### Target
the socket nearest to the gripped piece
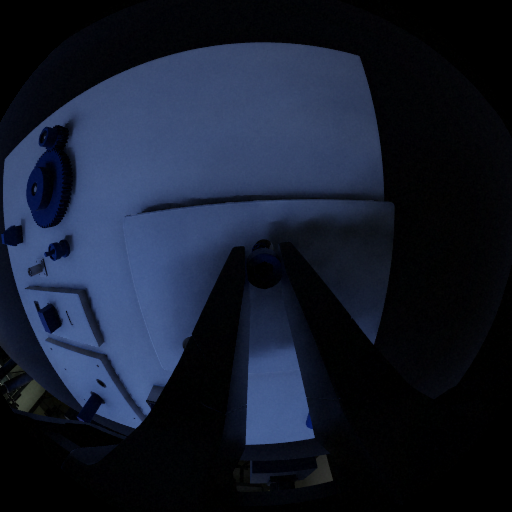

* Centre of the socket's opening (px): x=263, y=248
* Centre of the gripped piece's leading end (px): x=260, y=250
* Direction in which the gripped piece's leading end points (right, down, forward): [-0.02, -0.28, 0.96]
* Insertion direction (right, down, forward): [-0.02, -0.25, 0.97]
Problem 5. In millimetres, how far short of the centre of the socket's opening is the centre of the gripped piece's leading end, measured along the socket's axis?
Hard to tell from nearly end-on: about 0 to 5 mm. A side view would settle it.
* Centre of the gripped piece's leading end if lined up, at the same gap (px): x=264, y=249
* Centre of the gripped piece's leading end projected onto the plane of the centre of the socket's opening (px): x=260, y=249
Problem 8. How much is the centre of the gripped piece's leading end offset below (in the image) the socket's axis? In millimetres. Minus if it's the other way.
0
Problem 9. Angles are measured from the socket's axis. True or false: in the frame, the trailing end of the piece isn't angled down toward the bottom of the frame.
False
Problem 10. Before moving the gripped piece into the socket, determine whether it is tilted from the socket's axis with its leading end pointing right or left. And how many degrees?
0°
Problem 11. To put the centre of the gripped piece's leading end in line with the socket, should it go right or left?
Right
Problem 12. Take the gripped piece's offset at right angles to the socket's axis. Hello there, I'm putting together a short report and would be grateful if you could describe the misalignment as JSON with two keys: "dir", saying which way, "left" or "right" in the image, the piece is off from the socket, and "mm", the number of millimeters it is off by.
{"dir": "left", "mm": 2}
